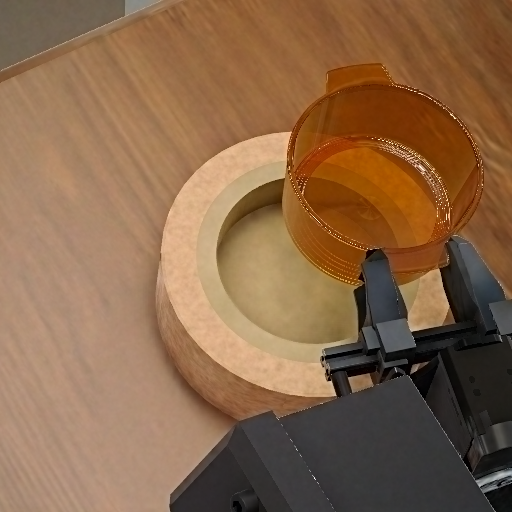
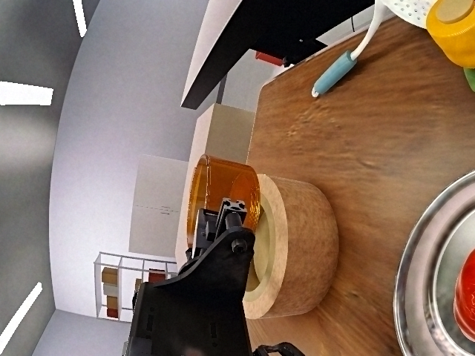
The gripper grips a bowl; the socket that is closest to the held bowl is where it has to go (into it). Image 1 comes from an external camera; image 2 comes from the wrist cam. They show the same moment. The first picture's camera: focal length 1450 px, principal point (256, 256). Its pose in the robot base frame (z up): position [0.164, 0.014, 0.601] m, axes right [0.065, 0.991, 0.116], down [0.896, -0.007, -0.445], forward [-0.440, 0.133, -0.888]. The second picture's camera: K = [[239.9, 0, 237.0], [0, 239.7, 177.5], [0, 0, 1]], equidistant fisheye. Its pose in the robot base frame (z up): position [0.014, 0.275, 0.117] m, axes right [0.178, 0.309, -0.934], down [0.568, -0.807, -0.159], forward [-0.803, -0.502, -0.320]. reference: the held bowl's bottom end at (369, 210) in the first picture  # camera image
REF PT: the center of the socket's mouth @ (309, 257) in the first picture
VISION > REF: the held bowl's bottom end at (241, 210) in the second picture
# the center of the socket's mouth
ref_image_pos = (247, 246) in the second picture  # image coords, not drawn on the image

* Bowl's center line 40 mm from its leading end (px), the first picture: (386, 164)
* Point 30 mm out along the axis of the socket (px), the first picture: (319, 226)
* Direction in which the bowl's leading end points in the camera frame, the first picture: [-0.11, 0.45, 0.89]
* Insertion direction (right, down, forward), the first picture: [-0.12, 0.44, 0.89]
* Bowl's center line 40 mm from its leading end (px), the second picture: (195, 204)
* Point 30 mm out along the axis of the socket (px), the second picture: (215, 243)
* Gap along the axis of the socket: 12 mm
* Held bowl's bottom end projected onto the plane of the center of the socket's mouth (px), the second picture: (253, 211)
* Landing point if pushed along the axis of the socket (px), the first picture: (364, 222)
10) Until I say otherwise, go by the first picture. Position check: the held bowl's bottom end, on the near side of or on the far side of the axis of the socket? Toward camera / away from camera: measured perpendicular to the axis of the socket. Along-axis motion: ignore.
Far side
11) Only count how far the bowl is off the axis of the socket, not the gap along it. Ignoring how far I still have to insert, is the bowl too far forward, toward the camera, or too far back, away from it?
It's too far back.
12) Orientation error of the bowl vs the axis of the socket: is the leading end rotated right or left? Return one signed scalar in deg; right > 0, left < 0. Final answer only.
0
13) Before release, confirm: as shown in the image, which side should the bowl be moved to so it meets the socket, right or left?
Left
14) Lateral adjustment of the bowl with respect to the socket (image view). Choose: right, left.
Left
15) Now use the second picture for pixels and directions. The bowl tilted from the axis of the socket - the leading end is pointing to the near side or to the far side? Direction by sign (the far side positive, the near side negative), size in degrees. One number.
0
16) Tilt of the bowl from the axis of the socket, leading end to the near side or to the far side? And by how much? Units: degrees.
0°
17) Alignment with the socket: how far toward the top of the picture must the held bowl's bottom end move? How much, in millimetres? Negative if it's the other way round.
-31
